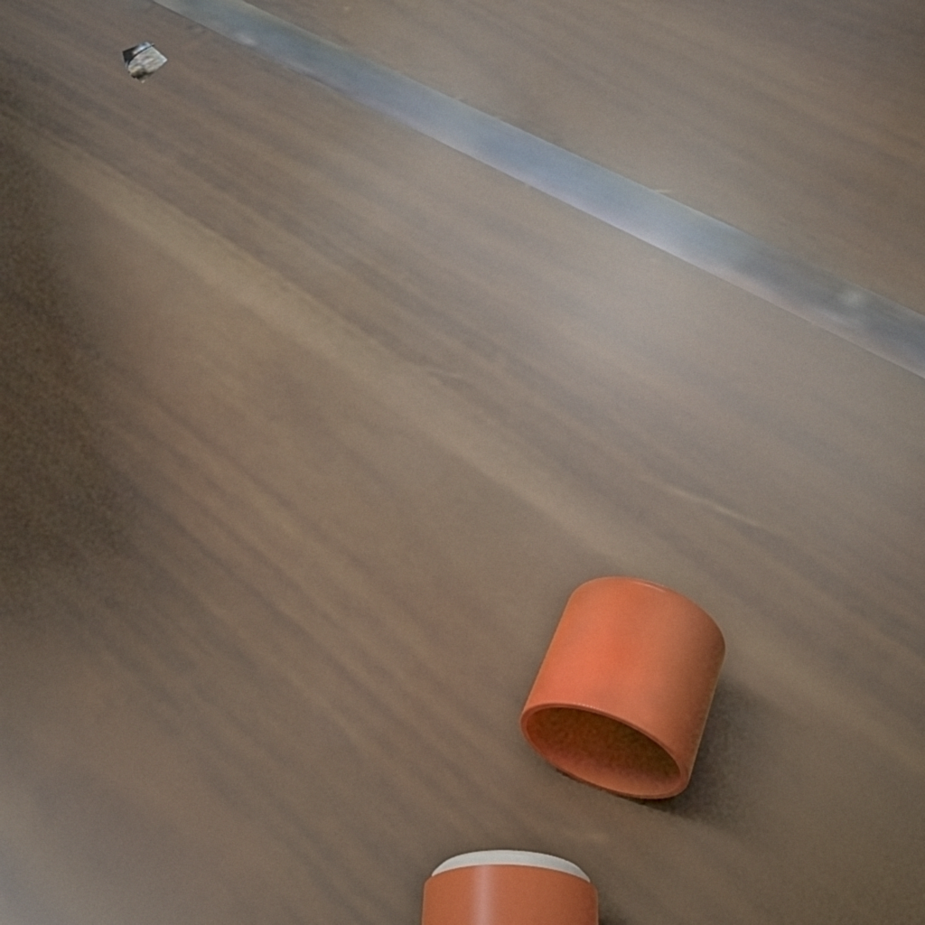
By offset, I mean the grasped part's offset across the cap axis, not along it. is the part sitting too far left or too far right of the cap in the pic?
too far left
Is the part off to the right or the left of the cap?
It's off to the left.
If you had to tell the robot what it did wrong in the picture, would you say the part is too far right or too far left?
I'd say it's too far left.
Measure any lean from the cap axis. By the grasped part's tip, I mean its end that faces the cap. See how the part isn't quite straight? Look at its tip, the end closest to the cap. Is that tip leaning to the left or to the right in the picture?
Left
